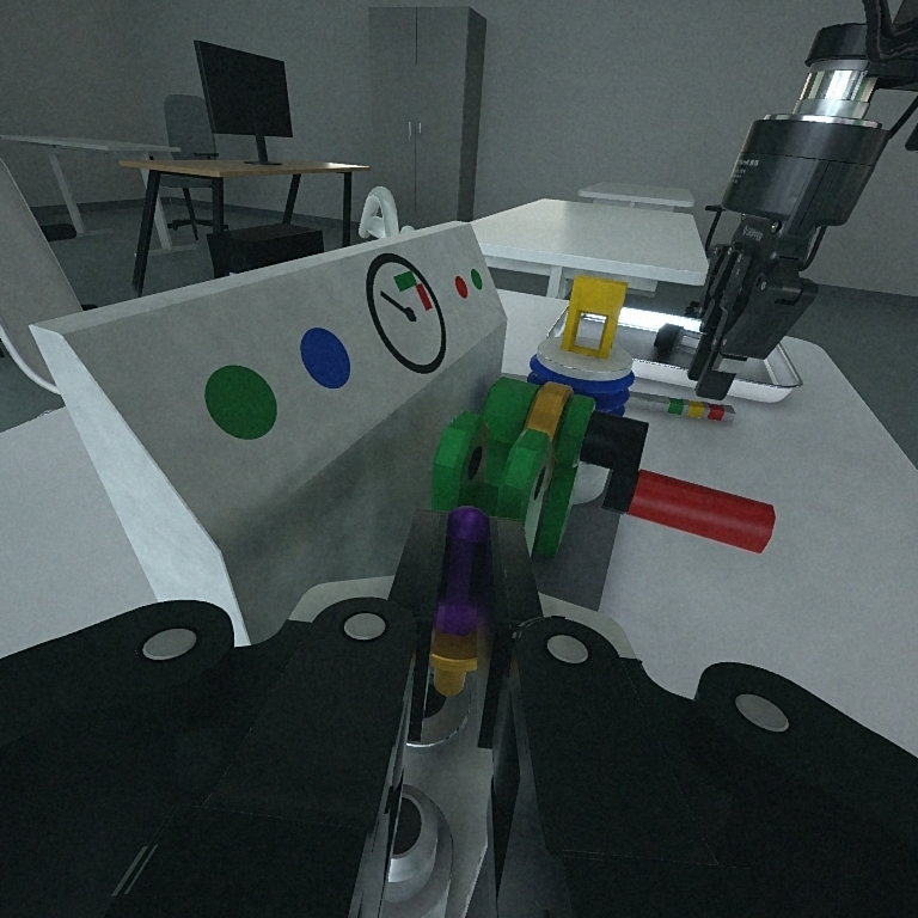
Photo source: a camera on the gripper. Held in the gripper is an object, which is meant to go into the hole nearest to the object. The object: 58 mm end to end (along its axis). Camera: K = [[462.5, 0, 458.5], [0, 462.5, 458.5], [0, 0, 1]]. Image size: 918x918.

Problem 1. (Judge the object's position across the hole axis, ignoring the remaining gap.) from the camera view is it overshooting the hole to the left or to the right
to the right
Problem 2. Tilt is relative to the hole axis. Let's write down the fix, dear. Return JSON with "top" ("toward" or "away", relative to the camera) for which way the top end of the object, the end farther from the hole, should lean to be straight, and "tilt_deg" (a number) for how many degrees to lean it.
{"top": "toward", "tilt_deg": 4}
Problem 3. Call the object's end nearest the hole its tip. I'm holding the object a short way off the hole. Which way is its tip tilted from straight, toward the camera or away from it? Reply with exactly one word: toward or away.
toward
